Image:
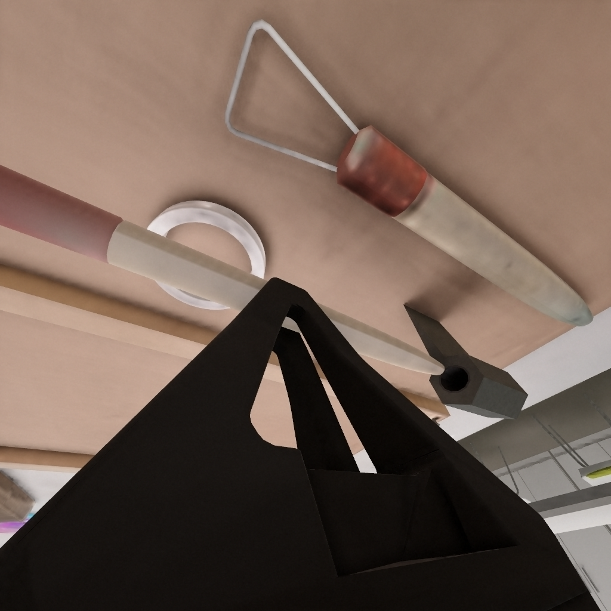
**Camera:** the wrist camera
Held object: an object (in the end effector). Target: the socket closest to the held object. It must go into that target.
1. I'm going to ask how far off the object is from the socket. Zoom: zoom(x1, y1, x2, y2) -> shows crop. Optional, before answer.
zoom(370, 310, 490, 430)
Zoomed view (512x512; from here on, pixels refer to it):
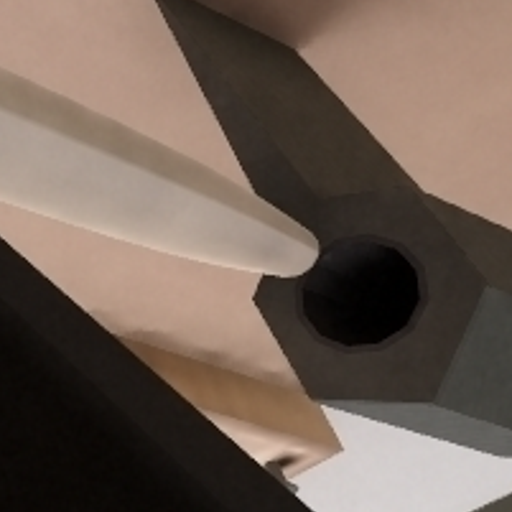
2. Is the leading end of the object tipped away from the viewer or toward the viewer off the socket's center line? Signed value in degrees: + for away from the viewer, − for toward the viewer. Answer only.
+3
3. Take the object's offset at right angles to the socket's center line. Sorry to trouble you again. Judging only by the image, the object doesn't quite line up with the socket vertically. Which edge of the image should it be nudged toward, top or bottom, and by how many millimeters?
Bottom, 1.8 mm
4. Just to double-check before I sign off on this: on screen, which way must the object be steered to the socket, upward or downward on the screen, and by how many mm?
Downward, 1.8 mm
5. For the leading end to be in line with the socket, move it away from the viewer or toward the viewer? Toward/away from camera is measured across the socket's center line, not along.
Toward
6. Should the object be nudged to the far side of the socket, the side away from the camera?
No
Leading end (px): (296, 254)
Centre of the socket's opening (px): (357, 293)
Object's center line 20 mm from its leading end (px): (197, 215)
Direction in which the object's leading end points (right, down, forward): [0.83, 0.35, 0.43]
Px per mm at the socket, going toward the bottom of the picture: 8.2
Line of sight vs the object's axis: 33°
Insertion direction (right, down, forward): [0.86, 0.34, 0.38]
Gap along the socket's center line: 0.0029 m
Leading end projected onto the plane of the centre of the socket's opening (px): (310, 259)
